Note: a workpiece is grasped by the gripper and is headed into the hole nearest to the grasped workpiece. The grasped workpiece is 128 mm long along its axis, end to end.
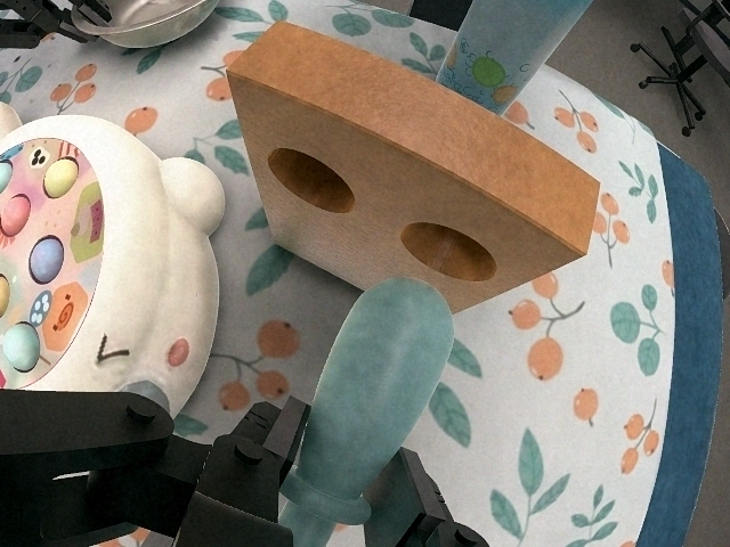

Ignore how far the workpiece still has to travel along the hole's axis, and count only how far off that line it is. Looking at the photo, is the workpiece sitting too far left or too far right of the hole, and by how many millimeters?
Too far left, 3.4 mm

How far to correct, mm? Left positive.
-3.4 mm

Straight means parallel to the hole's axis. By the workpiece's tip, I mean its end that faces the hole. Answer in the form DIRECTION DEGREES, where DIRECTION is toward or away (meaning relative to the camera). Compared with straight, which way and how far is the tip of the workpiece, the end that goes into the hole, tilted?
away 4

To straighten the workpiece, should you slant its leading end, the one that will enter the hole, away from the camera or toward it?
toward

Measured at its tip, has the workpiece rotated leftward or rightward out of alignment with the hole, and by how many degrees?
Leftward, 2°

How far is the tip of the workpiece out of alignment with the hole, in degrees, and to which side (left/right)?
2 degrees, left

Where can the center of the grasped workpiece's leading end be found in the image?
[421, 284]

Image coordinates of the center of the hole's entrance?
[447, 254]

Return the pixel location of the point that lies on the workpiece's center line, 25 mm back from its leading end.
[387, 360]

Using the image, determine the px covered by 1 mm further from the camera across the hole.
1.3

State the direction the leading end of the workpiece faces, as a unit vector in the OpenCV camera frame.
[0.43, -0.83, 0.35]

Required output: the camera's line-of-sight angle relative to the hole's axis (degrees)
66

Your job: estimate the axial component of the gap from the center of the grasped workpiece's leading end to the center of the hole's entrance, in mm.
12.4

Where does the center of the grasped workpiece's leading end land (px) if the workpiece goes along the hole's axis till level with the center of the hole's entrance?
[437, 249]

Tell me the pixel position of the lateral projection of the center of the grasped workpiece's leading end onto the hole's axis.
[431, 289]
